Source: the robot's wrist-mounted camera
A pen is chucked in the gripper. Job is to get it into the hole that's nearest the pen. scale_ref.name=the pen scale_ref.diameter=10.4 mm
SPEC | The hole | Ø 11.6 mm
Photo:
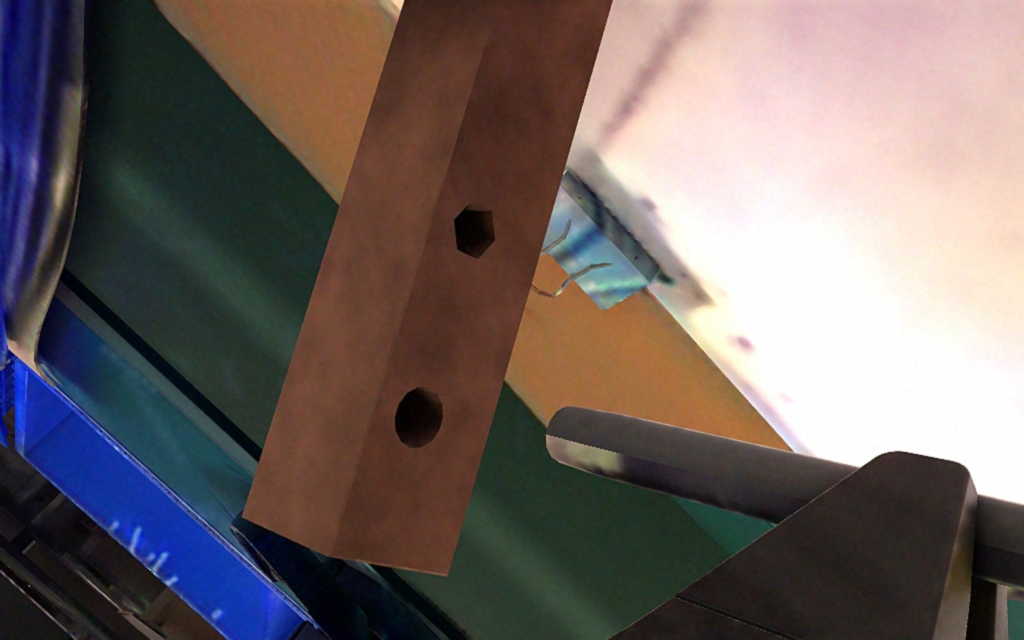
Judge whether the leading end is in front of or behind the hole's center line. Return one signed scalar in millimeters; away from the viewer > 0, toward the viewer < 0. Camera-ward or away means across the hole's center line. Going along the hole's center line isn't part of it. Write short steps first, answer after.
Leading end at (562, 433), hole at (419, 417)
Gap along the axis ≈ 32.4 mm
Pushed straight in, it lands at (436, 402)
Its miss has a component of 12.8 px away from the viewer
Scale that way ≈ 4.04 px/mm
Offset = 12.8 / 4.04 = 3.2 mm
So: 3.2
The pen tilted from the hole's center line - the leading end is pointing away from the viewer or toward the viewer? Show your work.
Leading end at (562, 433)
50 mm back along its center line: (822, 497)
If it were straight, that would be at (837, 501)
The difference has a component of 14.4 px toward the viewer
At about 3.69 px/mm, that's 14.4 / 3.69 = 3.9 mm
Its rear end leans asin(3.9 / 50) = 4° that way, so its leading end points away from the viewer
So: away
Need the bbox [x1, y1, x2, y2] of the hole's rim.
[394, 387, 442, 447]
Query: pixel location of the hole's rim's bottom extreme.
(411, 448)
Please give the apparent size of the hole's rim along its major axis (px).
63
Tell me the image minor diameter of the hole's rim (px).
46
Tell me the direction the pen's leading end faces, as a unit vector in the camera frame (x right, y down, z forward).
[-0.64, -0.08, 0.76]
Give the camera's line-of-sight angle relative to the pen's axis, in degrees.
44
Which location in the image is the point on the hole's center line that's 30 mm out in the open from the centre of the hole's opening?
(534, 448)
